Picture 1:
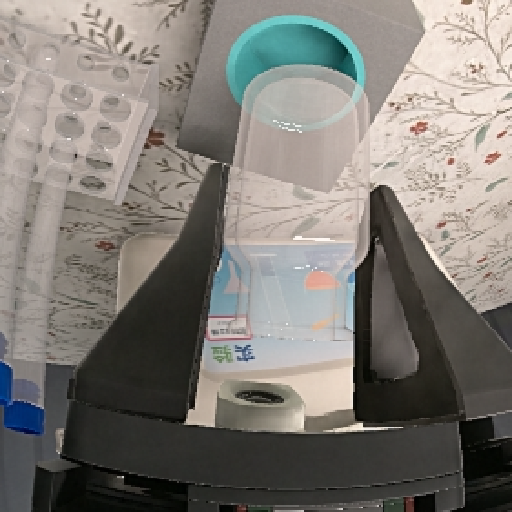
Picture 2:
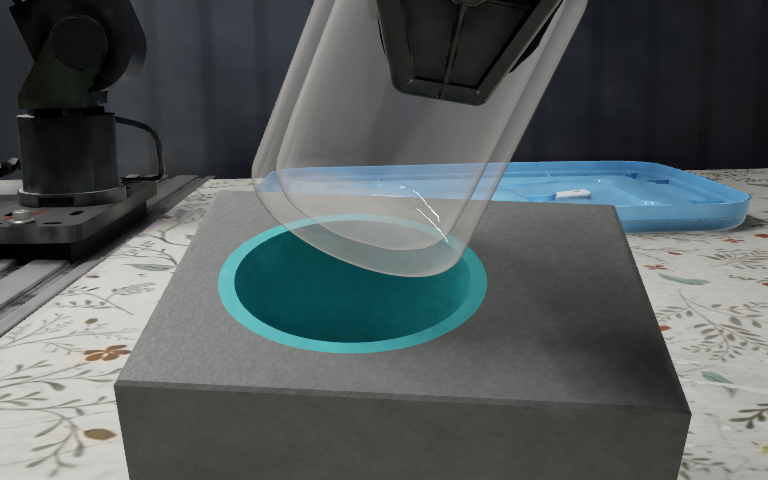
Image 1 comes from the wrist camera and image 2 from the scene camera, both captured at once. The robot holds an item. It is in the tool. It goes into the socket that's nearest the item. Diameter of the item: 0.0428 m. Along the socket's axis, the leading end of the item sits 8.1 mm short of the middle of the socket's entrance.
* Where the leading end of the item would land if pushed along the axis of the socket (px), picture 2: [352, 262]
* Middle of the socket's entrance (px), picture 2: [353, 274]
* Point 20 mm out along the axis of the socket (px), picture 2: [352, 178]
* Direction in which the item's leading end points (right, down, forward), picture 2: [-0.39, 0.85, 0.36]
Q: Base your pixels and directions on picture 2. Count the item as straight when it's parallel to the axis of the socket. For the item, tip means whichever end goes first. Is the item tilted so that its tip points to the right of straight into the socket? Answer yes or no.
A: no
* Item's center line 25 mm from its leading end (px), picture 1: [301, 160]
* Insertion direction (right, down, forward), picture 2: [-0.01, 0.88, 0.48]
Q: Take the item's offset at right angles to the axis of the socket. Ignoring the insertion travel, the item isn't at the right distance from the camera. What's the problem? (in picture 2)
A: It's too far from the camera.
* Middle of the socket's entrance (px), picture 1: [295, 78]
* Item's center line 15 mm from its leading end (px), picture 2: [382, 155]
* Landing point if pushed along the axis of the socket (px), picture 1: [307, 80]
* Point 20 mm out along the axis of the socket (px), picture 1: [290, 112]
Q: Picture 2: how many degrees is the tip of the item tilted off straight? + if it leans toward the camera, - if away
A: +5°
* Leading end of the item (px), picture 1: [306, 94]
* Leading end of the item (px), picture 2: [351, 224]
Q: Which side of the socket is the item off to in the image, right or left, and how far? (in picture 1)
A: Right, 4.7 mm
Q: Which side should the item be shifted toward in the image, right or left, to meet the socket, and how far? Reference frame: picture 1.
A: Left, 4.7 mm
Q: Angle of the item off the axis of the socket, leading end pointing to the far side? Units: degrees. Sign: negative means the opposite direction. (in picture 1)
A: -23
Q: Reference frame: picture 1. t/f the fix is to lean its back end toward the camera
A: true
